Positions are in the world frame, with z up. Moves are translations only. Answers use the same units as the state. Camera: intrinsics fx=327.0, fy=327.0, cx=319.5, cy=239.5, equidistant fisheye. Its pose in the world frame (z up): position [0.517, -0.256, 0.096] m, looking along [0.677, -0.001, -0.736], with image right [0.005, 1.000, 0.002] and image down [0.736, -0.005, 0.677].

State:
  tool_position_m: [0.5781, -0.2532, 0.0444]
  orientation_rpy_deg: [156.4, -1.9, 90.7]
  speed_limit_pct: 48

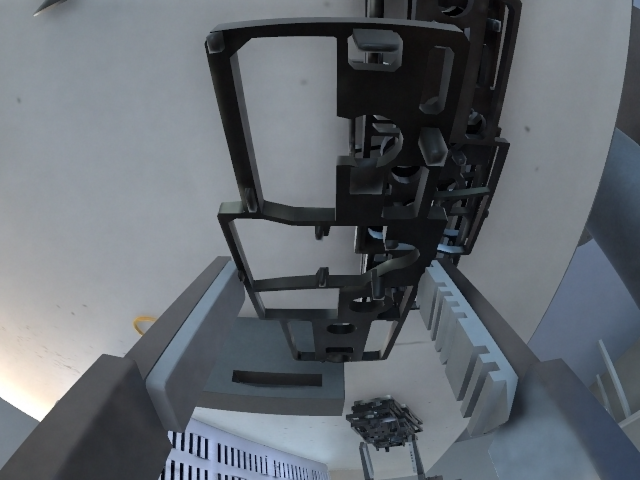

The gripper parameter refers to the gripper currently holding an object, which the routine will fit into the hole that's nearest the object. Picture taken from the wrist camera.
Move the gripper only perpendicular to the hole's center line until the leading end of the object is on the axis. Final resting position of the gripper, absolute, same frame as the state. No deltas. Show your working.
Now at [0.5781, -0.2532, 0.0444]
Move by [0.0000, -0.0286, 0.0028]
x: 0.5781 + 0.0000 = 0.5781
y: -0.2532 - 0.0286 = -0.2818
z: 0.0444 + 0.0028 = 0.0472
Answer: [0.5781, -0.2818, 0.0472]
